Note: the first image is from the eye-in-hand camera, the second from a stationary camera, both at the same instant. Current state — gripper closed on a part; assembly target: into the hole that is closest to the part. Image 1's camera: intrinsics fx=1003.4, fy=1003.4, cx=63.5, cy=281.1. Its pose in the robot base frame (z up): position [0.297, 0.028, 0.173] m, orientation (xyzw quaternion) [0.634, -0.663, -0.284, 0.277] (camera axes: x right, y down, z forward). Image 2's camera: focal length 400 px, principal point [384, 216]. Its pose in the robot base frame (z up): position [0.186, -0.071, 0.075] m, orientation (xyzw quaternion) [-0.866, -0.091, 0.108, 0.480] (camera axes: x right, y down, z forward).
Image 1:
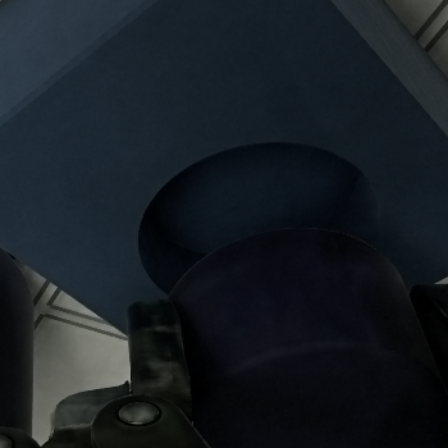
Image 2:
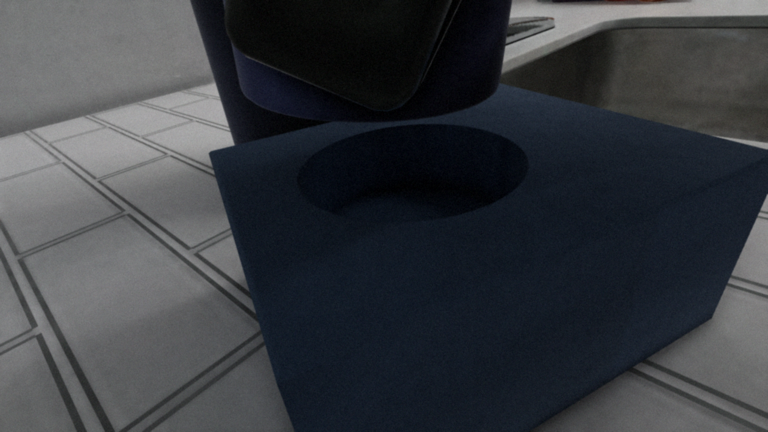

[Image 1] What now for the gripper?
Tilt the part's back end 5° away from the camera, pivoting on its leading end. Move the part 1.0 mm left and 5.6 mm toward the camera. Then push it straight in.
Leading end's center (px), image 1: [280, 321]
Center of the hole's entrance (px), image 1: [257, 236]
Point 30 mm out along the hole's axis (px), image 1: [284, 367]
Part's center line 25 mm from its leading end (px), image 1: [308, 432]
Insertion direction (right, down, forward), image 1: [-0.01, -0.73, 0.68]
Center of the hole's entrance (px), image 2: [409, 161]
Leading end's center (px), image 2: [370, 81]
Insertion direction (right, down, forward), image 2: [0.10, 0.85, 0.52]
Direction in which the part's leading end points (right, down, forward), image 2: [0.01, 0.84, 0.54]
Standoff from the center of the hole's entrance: 15.8 mm
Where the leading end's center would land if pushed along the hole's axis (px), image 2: [380, 166]
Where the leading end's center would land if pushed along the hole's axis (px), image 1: [267, 256]
